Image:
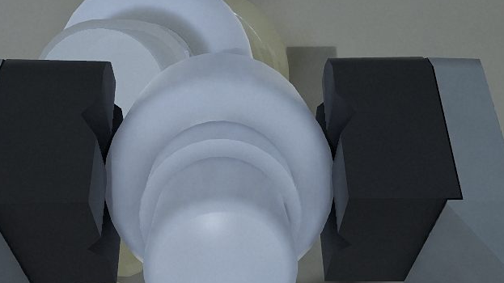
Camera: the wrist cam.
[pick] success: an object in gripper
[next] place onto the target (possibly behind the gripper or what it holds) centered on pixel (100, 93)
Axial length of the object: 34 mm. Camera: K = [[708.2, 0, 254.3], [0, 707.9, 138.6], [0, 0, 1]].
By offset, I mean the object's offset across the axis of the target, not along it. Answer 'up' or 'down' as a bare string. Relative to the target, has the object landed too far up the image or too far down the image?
down

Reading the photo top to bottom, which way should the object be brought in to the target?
Toward the top

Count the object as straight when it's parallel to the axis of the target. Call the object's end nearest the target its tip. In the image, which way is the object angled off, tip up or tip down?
Tip up

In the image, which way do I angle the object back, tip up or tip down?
Tip down

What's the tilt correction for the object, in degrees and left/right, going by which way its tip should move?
2° right

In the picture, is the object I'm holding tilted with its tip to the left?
Yes

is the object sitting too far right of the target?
yes

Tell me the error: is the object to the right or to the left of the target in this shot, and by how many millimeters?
To the right, 14.1 millimeters

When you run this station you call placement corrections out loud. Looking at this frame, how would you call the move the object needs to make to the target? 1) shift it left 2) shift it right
1
